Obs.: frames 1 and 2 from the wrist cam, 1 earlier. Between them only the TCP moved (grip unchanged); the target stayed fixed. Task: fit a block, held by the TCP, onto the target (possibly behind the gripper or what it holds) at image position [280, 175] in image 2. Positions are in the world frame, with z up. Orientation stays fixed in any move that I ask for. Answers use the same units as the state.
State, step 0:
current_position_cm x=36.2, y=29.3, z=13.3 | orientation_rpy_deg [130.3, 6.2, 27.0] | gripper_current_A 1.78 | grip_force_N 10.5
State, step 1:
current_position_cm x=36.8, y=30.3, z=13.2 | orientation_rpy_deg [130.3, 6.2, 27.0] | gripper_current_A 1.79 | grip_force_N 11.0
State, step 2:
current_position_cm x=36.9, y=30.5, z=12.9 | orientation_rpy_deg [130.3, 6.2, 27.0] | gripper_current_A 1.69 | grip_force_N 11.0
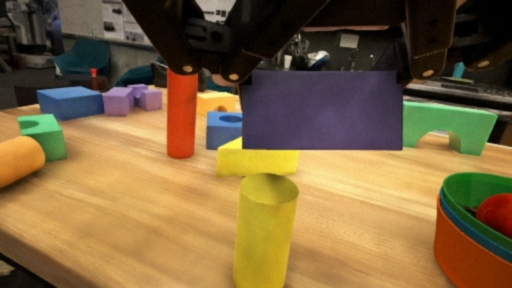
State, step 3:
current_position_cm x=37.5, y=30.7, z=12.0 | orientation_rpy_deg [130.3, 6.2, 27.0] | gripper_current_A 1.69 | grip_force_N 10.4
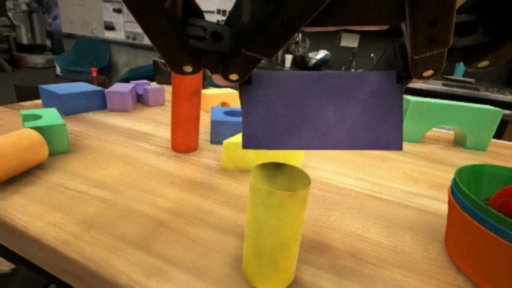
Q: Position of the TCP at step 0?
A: x=36.2, y=29.3, z=13.3

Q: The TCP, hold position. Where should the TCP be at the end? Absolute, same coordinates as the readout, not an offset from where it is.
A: x=37.5, y=30.7, z=12.0
